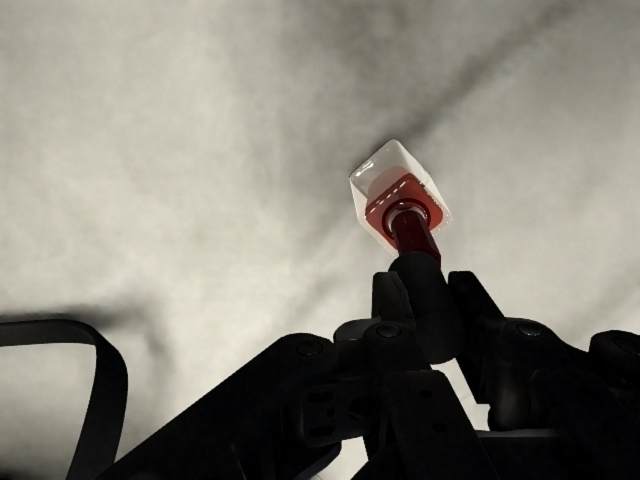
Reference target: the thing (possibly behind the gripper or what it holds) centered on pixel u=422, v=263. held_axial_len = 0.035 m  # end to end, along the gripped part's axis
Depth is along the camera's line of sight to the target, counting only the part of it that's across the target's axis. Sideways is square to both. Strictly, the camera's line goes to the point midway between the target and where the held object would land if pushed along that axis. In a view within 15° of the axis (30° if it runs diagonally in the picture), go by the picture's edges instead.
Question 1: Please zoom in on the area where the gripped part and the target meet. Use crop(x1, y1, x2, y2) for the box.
crop(330, 230, 470, 370)
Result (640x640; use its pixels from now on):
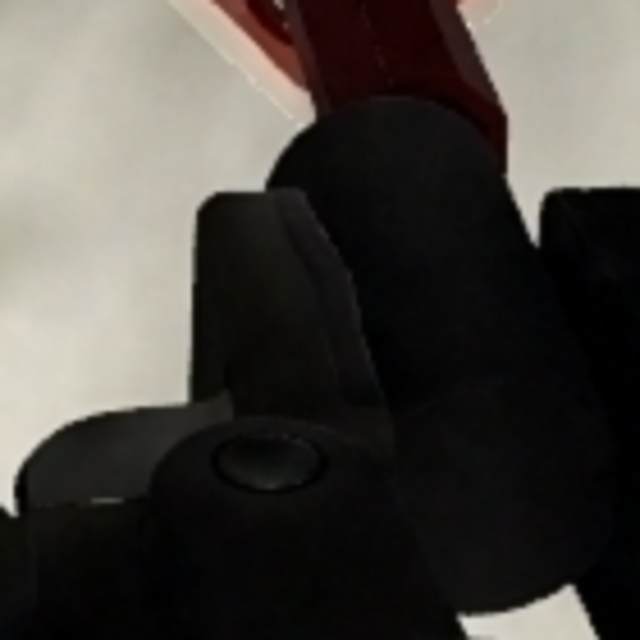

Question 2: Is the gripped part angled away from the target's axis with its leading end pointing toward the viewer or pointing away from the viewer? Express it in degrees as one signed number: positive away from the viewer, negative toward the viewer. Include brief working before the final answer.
If it were straight, the gripped part would be seen about 33° from end-on
It's seen about 32° from end-on
Its rear end leans 33 - 32 = 1° toward the viewer, so its leading end points away from the viewer
Answer: 1

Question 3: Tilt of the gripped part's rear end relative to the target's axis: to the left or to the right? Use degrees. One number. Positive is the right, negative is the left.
0

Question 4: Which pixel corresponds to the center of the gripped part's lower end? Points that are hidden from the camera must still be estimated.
(382, 202)

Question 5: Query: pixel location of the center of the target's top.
(423, 153)

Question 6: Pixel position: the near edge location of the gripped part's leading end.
(345, 102)

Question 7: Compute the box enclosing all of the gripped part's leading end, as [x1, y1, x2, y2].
[261, 95, 503, 304]

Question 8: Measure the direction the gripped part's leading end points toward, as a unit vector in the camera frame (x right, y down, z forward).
[-0.02, -0.45, 0.89]

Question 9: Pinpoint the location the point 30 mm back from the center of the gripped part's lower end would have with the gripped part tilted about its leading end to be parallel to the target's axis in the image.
(472, 464)

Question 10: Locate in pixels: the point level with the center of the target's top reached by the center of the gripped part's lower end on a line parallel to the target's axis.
(371, 170)

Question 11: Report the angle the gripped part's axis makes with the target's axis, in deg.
1 degree
